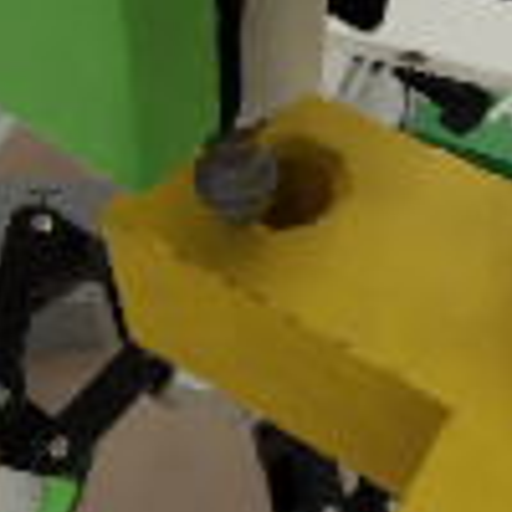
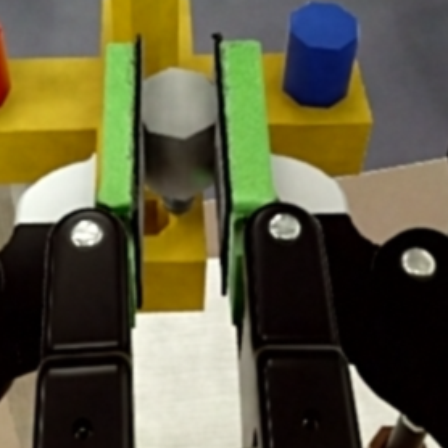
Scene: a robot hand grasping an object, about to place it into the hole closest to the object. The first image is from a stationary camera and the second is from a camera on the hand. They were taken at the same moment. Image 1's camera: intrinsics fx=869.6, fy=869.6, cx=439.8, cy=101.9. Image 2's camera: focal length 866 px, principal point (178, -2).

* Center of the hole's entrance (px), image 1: (286, 181)
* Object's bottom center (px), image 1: (241, 214)
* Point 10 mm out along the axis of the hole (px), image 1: (284, 104)
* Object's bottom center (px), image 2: (178, 209)
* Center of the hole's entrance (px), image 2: (148, 213)
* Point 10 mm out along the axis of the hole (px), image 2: (148, 185)
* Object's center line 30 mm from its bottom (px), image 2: (177, 126)
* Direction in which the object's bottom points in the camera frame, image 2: [0.00, 0.70, 0.71]
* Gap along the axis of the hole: 1.4 mm
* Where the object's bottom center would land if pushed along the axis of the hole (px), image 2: (178, 213)
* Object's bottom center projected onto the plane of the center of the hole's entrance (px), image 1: (242, 224)

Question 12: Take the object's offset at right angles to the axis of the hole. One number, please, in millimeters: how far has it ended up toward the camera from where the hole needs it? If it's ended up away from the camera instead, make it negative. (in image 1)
+4.8 mm

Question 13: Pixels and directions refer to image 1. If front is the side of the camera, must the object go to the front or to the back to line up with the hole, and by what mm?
To the back, 4.8 mm.

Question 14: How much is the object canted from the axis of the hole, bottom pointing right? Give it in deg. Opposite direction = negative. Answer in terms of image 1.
3

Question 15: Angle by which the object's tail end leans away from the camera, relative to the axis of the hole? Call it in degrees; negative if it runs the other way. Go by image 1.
3

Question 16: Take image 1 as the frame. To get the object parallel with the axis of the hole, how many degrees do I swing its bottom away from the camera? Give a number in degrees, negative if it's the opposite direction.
3

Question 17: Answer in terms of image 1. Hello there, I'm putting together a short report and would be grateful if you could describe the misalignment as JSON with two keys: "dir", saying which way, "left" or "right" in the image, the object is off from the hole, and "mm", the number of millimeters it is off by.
{"dir": "left", "mm": 4.2}

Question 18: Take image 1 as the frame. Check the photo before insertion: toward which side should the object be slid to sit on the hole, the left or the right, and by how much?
The right, 4.2 mm

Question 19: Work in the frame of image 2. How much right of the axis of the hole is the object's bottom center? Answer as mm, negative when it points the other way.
6.3

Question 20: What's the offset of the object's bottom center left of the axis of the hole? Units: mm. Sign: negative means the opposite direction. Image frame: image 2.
-6.3
